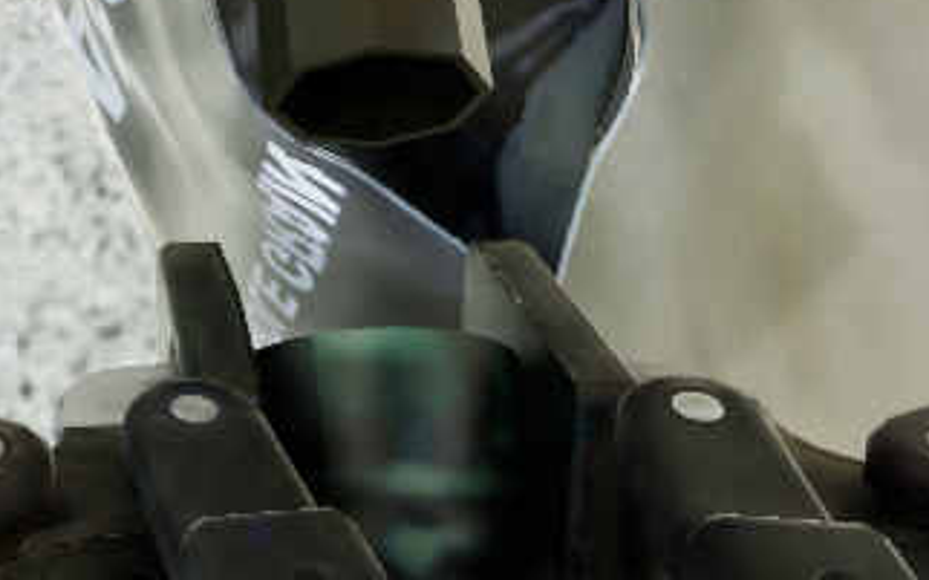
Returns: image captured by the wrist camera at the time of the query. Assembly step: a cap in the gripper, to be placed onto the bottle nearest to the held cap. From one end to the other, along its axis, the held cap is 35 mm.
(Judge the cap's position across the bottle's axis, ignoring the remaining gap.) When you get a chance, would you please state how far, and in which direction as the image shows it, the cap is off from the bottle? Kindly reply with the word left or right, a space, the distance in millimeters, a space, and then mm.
left 4.0 mm
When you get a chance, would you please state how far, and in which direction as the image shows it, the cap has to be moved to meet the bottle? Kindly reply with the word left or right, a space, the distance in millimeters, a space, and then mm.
right 4.0 mm
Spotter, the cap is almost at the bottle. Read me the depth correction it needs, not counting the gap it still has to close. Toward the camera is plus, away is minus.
+5.3 mm
